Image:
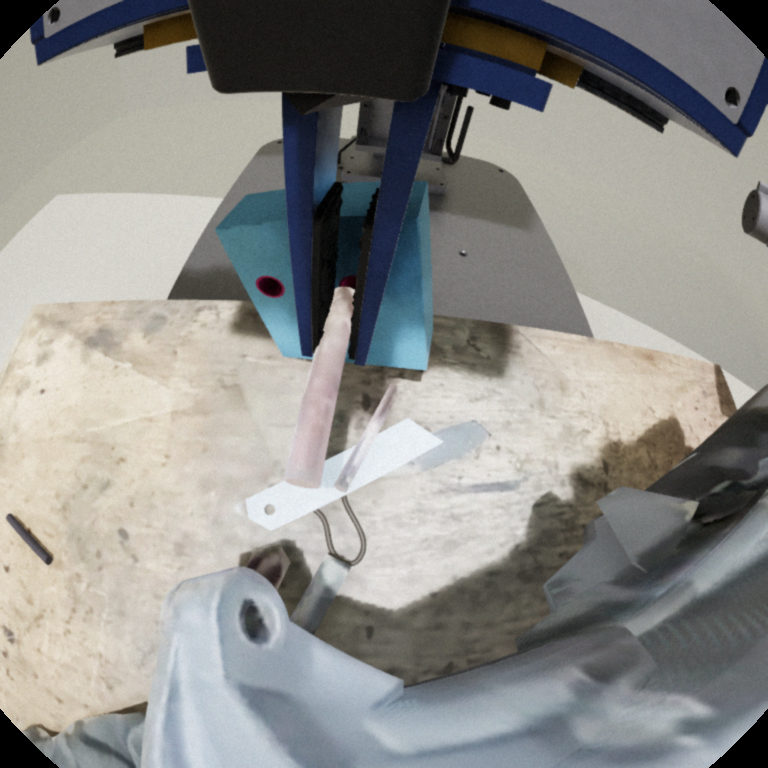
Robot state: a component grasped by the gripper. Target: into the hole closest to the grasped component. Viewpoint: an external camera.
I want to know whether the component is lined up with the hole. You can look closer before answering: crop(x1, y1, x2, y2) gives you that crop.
crop(270, 240, 410, 380)
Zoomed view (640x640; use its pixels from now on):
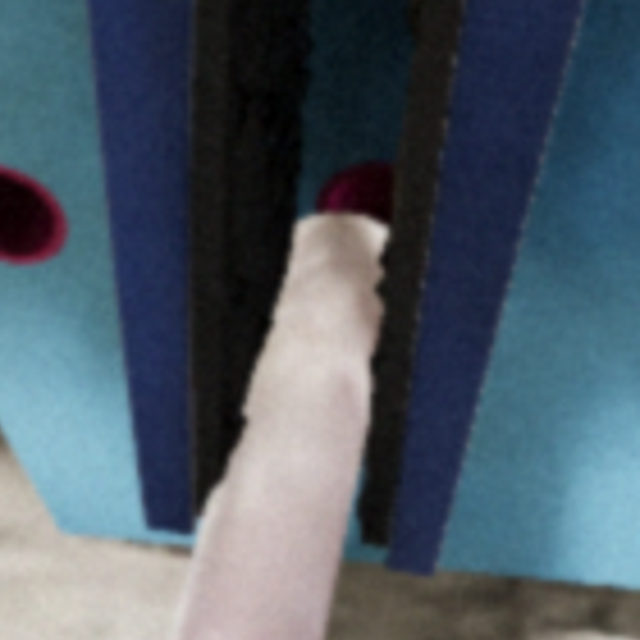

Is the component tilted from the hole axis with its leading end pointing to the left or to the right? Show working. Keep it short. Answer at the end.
Leading end at (343, 253)
30 mm back along its center line: (267, 549)
If it were straight, that would be at (231, 546)
The difference has a component of 35.1 px to the right
At about 14.0 px/mm, that's 35.1 / 14.0 = 2.5 mm
Its rear end leans asin(2.5 / 30) = 5° that way, so its leading end points to the left
So: Left

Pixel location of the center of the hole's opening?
(394, 217)

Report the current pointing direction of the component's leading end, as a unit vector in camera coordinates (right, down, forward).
[0.11, -0.85, 0.51]

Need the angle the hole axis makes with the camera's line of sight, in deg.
46°

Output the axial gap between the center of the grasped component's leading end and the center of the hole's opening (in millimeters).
5.4 mm

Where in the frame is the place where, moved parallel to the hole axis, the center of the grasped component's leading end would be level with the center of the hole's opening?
(360, 209)

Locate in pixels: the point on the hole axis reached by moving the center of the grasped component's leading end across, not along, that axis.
(378, 261)
